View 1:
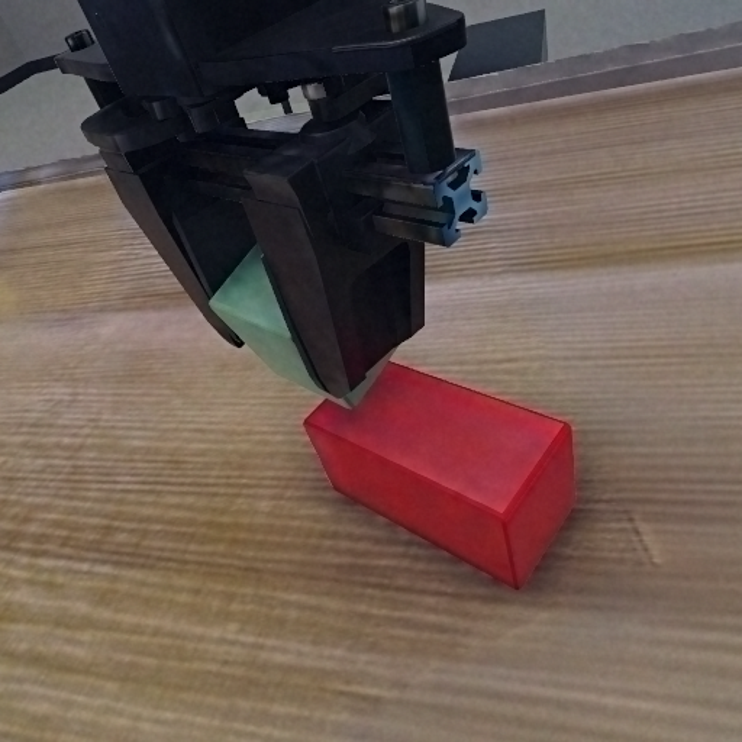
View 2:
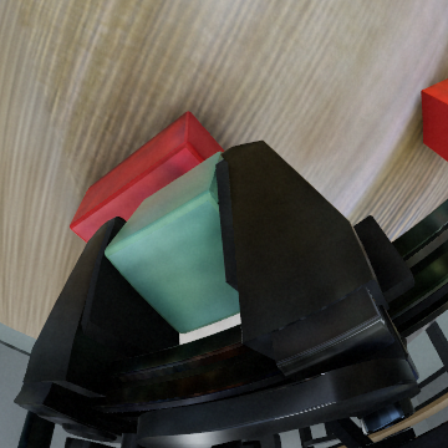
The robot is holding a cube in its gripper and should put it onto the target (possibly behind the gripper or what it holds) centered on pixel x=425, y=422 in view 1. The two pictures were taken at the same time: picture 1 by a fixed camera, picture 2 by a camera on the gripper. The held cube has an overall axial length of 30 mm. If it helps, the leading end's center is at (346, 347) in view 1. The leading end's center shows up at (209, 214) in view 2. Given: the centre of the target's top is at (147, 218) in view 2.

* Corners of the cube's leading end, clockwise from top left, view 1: (339, 290), (421, 316), (354, 413), (275, 375)
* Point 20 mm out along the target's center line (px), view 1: (408, 360)
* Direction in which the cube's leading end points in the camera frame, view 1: [0.41, 0.54, 0.74]
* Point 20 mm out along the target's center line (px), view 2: (139, 259)
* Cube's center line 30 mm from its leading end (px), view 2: (193, 276)
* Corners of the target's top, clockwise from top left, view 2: (66, 228), (187, 141), (242, 200), (120, 271)
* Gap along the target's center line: 13.0 mm
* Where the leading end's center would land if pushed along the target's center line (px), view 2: (208, 189)
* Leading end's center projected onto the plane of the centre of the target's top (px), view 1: (359, 383)

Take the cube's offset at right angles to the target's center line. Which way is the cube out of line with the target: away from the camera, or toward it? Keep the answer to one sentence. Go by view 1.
It is out of line away from the camera.

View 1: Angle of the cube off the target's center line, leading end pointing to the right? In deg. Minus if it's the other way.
12

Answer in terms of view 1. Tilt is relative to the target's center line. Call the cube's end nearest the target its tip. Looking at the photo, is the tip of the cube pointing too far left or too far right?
It's pointing too far right.

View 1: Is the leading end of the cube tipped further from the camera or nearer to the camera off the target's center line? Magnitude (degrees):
Further, 9 degrees

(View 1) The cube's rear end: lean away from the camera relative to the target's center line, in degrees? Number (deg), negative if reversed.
-9

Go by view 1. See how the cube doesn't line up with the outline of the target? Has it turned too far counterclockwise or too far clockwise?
clockwise

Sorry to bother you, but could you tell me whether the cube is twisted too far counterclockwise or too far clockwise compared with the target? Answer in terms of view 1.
Clockwise
